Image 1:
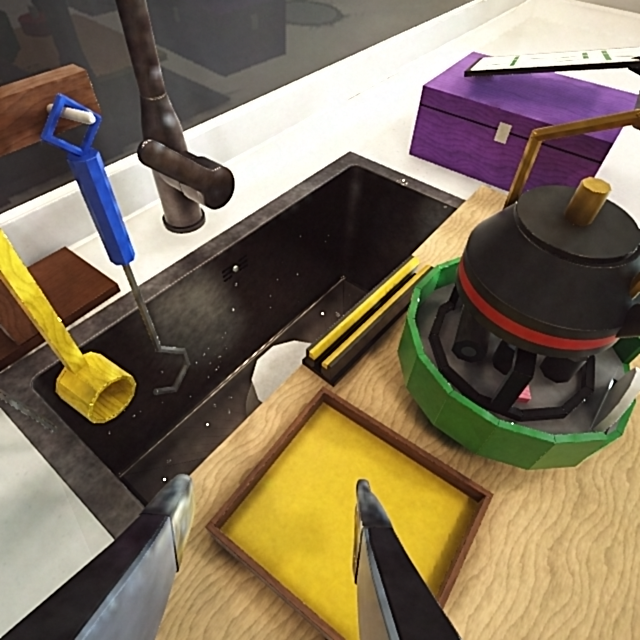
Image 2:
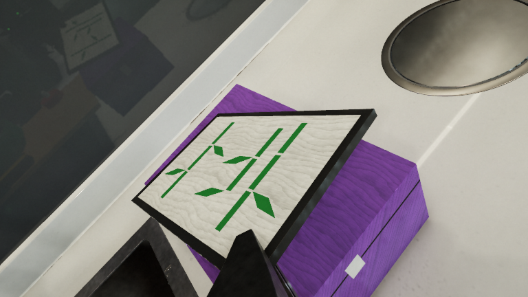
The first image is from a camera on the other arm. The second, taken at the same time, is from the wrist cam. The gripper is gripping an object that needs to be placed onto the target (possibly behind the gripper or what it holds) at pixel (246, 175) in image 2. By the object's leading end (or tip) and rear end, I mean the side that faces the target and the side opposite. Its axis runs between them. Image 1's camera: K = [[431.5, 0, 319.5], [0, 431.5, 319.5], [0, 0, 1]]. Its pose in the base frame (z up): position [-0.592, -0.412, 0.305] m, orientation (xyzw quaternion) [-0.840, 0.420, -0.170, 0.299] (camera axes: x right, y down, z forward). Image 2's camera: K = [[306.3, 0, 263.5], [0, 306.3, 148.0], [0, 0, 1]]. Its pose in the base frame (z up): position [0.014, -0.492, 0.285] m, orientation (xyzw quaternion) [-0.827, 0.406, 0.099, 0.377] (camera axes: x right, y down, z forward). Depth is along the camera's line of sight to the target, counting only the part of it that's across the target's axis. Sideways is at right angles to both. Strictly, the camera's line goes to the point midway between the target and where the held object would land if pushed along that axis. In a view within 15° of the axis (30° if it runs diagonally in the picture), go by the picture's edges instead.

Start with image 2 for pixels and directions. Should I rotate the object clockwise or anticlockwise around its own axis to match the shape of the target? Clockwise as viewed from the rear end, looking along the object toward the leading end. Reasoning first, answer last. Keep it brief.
Across its leading end, its midline runs from x=174, y=234 to x=277, y=116
Matched to the target, that would run from x=168, y=227 to x=286, y=117
So it's rolled about 12° anticlockwise
Final answer: Clockwise
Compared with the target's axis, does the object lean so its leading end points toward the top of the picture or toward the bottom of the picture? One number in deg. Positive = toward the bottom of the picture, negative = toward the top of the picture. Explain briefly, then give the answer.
Leading end at x=230, y=169
10 mm back along its center line: x=223, y=160
If it were straight, that would be at x=223, y=163
The difference has a component of 1.5 px toward the top of the picture
At about 1.33 px/mm, that's 1.5 / 1.33 = 1.1 mm
Its rear end leans asin(1.1 / 10) = 6° that way, so its leading end points toward the bottom of the picture
Final answer: 6
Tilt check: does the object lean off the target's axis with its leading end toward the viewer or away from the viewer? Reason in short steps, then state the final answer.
Leading end at x=230, y=169
10 mm back along its center line: x=223, y=160
If it were straight, that would be at x=223, y=163
The difference has a component of 2.2 px away from the viewer
At about 0.87 px/mm, that's 2.2 / 0.87 = 2.5 mm
Its rear end leans asin(2.5 / 10) = 14° that way, so its leading end points toward the viewer
Final answer: Toward
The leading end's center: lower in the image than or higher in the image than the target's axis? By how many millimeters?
Lower, 4.6 mm
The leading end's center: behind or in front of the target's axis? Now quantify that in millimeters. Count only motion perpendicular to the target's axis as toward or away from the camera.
In front, 17.0 mm
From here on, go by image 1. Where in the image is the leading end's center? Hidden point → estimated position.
x=557, y=64
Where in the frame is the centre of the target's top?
x=532, y=90
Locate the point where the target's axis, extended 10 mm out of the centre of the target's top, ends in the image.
x=536, y=81
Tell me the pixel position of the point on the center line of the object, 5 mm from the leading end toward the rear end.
x=558, y=59
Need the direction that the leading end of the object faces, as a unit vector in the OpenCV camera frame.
[0.10, 0.81, 0.58]
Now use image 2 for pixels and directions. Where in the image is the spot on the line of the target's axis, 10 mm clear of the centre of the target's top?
x=240, y=170
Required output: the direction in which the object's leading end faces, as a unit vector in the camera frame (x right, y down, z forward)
[0.52, 0.71, 0.47]
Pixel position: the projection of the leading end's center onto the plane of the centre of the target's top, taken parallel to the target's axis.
x=252, y=189
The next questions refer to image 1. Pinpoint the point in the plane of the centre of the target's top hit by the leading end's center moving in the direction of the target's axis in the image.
x=544, y=95
